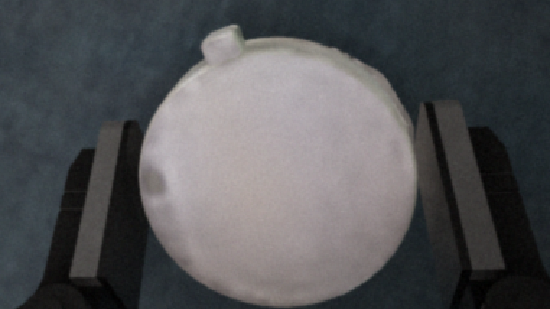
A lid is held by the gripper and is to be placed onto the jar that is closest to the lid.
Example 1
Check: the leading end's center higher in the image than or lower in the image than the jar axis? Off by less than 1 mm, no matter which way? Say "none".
none
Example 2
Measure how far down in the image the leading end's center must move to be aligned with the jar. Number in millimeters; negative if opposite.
1
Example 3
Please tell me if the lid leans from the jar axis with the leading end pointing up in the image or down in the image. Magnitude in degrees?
12° up
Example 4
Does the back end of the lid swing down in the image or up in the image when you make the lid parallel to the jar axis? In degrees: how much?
12° up
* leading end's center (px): (276, 161)
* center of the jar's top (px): (303, 152)
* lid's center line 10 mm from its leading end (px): (274, 180)
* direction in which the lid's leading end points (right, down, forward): [0.15, -0.27, 0.95]
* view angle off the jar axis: 8°
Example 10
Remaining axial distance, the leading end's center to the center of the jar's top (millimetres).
Can't tell exactly from nearly end-on: roughly 7 to 23 mm. A look from the side would settle it.
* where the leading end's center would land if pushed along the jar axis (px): (279, 149)
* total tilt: 12°
